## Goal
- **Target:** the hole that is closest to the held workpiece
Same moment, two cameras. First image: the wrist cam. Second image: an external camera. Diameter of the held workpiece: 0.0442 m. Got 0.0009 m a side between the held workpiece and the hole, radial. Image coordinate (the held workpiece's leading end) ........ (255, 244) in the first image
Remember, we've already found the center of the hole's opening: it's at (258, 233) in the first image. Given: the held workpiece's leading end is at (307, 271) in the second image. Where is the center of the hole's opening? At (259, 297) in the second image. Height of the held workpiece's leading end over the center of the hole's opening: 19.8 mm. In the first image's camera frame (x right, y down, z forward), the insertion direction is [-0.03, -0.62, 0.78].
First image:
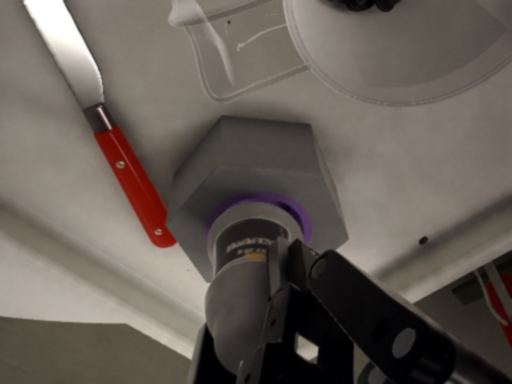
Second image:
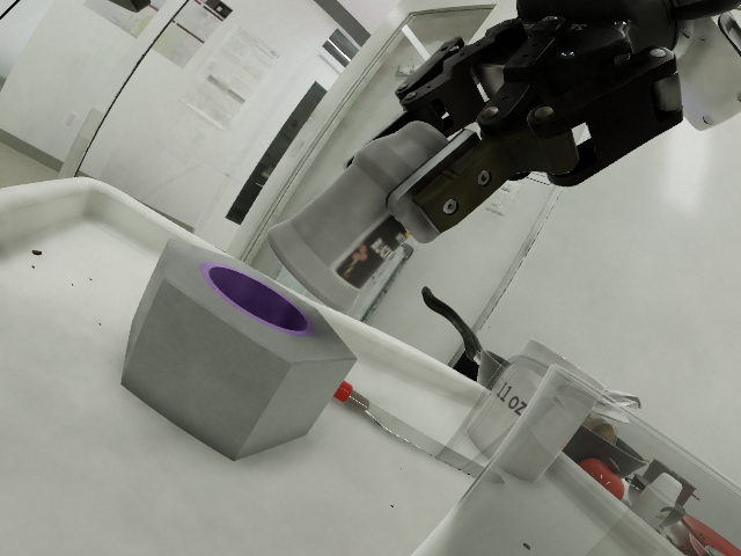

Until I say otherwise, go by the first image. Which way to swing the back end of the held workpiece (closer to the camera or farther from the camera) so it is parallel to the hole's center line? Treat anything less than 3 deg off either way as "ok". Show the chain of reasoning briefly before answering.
Leading end at (255, 244)
50 mm back along its center line: (255, 313)
If it were straight, that would be at (259, 335)
The difference has a component of 19.4 px closer to the camera
At about 1.64 px/mm, that's 19.4 / 1.64 = 11.8 mm
Its back end leans asin(11.8 / 50) = 14° that way, so its leading end points farther from the camera
So: Farther

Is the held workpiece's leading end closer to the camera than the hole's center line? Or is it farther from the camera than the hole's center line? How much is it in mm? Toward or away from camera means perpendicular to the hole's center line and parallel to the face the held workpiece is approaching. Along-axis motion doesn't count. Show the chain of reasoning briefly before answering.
The first image: leading end at (255, 244), hole at (258, 233)
The second image: leading end at (307, 271), hole at (259, 297)
Let g be the gap along the axis, d the offset away from the first image's camera, and s the offset to the right in the first image
s ≈ -1.8 mm
In the first image it looks 4.9 mm out along the axis: 0.68 g + 0.73 d = 4.9
In the second image it looks 18.0 mm out along the axis: 0.96 g + 0.13 d - 0.24 s = 18.0
Solving: g = 19.9 mm, d = -11.8 mm
So: 11.8 mm closer
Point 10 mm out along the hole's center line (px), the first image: (259, 247)
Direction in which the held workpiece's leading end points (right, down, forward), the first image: [0.00, -0.42, 0.91]
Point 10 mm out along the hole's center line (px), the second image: (271, 276)
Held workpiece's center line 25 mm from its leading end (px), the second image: (354, 225)
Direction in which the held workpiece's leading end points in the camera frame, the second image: [-0.72, 0.69, 0.10]
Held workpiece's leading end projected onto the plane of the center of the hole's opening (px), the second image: (282, 314)
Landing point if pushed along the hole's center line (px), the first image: (254, 215)
